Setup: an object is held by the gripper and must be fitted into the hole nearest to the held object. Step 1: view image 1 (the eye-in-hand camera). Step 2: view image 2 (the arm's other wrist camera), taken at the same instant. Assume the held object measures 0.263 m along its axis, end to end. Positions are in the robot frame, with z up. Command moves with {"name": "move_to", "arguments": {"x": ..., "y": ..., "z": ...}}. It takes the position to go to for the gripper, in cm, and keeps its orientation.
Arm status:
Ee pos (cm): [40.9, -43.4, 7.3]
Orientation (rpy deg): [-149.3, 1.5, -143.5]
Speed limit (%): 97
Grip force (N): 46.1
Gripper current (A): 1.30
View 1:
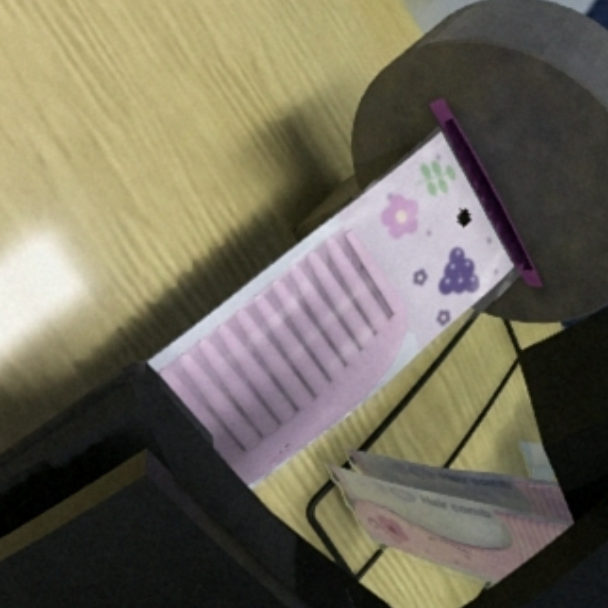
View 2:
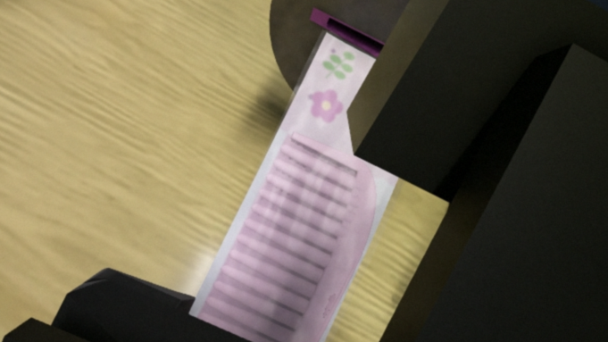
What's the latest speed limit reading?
97%

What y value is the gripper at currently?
-43.4 cm

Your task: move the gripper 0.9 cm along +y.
{"name": "move_to", "arguments": {"x": 40.9, "y": -42.5, "z": 7.3}}
